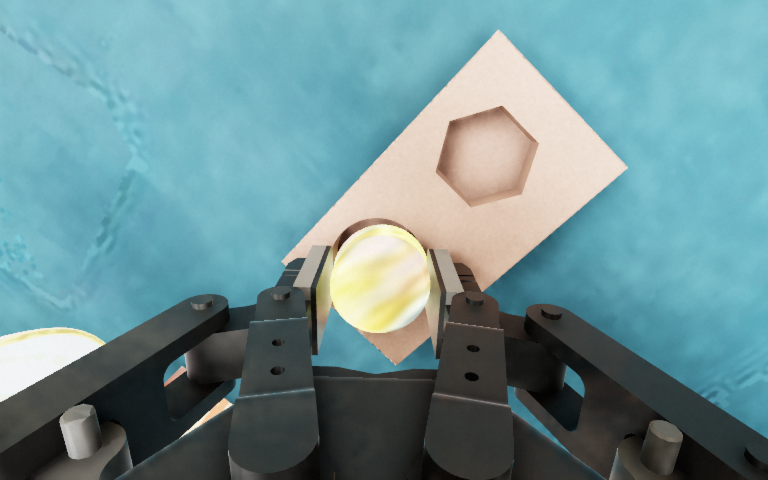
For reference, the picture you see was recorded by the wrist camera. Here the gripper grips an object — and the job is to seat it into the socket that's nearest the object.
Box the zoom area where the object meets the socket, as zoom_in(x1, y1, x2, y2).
zoom_in(290, 150, 500, 360)
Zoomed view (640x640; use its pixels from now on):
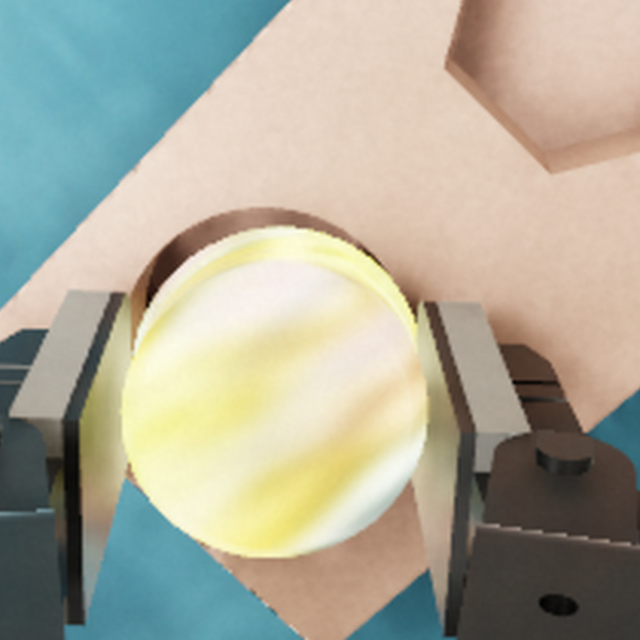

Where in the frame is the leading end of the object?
x=275, y=366

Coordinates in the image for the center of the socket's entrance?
x=263, y=348

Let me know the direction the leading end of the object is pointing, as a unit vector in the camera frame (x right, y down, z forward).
[0.01, -0.17, 0.99]

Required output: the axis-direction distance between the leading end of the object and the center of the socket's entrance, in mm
3.9 mm

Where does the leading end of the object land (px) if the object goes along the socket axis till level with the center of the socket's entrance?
x=279, y=355

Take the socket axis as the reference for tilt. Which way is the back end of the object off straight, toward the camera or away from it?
Toward the camera, by 8.7°.

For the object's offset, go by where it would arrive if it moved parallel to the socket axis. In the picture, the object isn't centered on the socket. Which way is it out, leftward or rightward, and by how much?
Rightward, 2.2 mm

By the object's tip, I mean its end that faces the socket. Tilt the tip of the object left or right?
Right

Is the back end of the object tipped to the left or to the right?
right
